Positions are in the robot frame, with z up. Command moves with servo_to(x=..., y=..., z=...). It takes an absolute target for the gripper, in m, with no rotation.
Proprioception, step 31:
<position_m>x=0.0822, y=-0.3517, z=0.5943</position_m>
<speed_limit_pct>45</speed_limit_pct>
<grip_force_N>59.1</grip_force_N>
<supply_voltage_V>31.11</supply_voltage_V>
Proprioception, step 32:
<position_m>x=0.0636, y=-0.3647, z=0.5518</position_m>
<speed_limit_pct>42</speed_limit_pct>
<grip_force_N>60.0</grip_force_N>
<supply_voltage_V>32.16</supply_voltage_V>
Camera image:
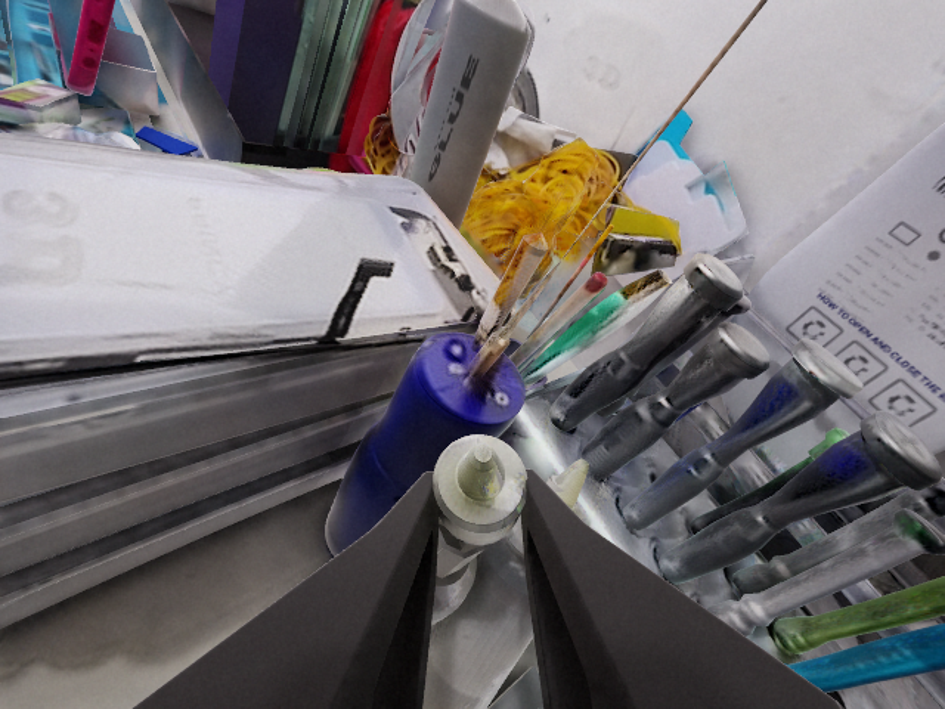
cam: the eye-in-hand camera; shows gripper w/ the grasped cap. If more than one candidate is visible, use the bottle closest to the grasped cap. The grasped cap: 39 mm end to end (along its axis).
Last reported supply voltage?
32.16 V
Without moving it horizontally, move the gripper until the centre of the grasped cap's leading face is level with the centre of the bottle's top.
servo_to(x=0.0636, y=-0.3647, z=0.5358)
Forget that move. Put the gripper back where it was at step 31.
servo_to(x=0.0822, y=-0.3517, z=0.5943)
